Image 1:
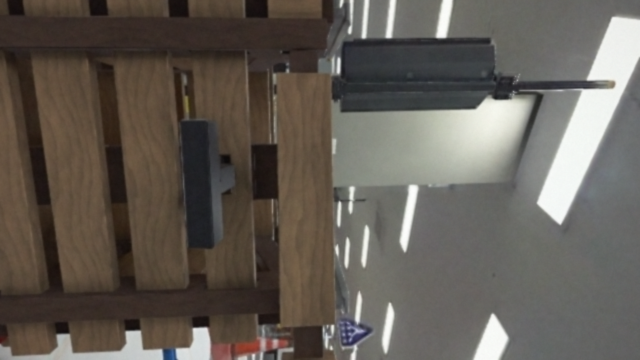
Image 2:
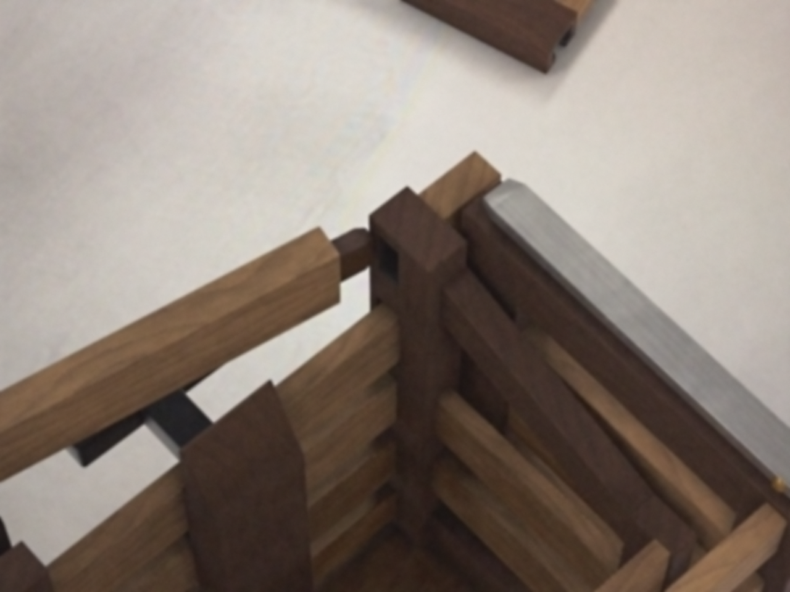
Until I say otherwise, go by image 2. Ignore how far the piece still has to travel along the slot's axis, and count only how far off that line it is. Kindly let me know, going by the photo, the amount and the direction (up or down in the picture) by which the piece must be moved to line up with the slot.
Down, 5.7 mm
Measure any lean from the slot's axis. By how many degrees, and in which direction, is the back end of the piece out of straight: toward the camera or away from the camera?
4.4°, away from the camera
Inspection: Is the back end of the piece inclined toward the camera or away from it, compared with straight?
The back end is inclined 4.4° away from the camera.
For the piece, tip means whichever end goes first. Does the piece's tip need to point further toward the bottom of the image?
No
